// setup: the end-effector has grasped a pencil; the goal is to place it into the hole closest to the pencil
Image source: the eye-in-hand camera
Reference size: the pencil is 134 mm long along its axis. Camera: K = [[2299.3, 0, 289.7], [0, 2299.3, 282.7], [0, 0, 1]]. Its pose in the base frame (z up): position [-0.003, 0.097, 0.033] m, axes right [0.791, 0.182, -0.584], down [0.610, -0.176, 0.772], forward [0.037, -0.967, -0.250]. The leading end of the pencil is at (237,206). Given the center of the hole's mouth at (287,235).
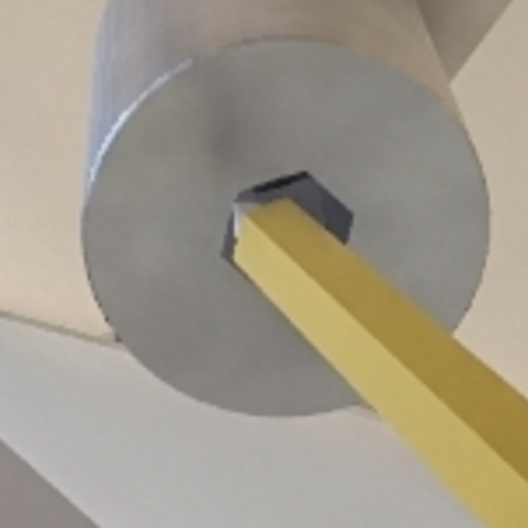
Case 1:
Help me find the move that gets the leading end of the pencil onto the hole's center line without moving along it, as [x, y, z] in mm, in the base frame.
[5.9, -1.5, -0.4]
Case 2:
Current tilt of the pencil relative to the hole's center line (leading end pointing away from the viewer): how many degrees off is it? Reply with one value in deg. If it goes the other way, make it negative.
8
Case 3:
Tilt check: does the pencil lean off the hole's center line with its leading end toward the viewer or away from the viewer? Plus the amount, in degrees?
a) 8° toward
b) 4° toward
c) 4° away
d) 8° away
d
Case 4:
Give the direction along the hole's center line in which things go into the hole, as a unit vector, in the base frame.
[-0.24, -0.84, -0.49]
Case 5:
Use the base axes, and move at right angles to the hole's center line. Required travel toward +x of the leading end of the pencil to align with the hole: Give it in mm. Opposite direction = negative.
5.9
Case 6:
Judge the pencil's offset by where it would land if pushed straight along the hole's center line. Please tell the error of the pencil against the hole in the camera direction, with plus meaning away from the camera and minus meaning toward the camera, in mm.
-4.5 mm
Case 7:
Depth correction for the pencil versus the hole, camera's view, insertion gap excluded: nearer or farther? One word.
farther
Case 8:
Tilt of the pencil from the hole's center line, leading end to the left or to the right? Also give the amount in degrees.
left, 11°
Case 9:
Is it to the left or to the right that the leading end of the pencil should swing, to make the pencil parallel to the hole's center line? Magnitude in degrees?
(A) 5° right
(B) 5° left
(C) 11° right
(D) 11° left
C
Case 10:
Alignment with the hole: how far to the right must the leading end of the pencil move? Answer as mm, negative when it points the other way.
4.1
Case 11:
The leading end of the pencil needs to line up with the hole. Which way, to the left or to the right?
right
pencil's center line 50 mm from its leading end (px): (383,343)
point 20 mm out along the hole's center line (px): (301,321)
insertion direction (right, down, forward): [-0.06, -0.38, 0.92]
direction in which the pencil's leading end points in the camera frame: [-0.22, -0.22, 0.95]
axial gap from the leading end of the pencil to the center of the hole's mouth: 2.8 mm
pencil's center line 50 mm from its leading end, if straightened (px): (264,458)
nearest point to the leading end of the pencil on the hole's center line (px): (289,246)
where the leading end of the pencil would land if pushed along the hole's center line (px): (236,195)
